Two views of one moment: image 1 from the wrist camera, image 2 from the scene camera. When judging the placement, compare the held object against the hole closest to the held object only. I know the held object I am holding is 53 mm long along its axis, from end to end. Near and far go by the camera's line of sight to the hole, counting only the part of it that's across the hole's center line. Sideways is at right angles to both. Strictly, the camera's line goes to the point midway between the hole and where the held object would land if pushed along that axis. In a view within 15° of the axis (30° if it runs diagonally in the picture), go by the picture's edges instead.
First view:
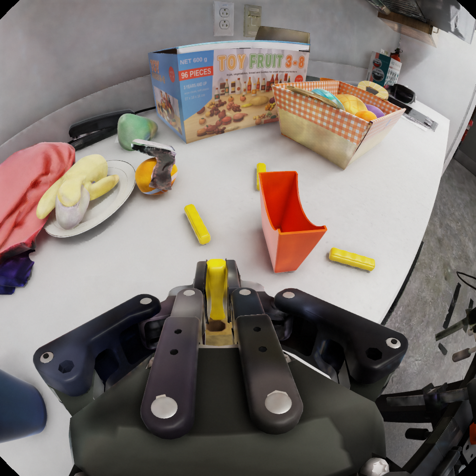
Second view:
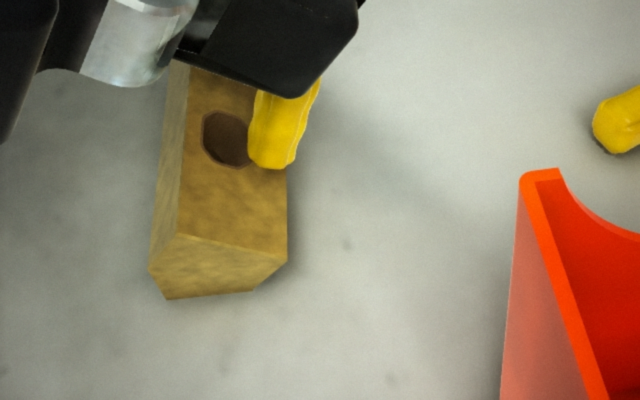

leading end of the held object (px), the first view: [218, 315]
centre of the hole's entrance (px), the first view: [215, 326]
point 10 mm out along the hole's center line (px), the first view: [215, 315]
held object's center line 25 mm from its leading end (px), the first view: [217, 294]
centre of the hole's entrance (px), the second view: [227, 139]
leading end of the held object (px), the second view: [269, 150]
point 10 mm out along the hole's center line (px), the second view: [246, 114]
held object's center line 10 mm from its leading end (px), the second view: [277, 122]
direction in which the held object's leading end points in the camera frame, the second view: [-0.23, 0.53, 0.82]
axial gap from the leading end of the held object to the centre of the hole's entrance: 3.1 mm
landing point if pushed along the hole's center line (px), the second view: [263, 157]
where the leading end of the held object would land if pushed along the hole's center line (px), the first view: [218, 318]

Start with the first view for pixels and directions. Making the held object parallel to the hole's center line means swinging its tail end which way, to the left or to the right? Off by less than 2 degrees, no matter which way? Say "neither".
neither

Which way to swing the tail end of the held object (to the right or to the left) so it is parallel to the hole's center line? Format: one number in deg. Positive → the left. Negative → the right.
-1

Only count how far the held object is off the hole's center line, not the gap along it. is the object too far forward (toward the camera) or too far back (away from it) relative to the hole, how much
too far back, 9.1 mm

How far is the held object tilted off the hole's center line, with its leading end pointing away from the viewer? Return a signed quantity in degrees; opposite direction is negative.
18

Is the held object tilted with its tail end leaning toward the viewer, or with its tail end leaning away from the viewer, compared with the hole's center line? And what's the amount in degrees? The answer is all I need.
toward, 18 degrees

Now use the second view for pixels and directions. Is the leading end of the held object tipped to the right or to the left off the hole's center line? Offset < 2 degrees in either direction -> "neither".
right

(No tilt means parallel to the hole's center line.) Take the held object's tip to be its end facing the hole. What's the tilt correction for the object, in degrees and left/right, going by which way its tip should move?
16° left
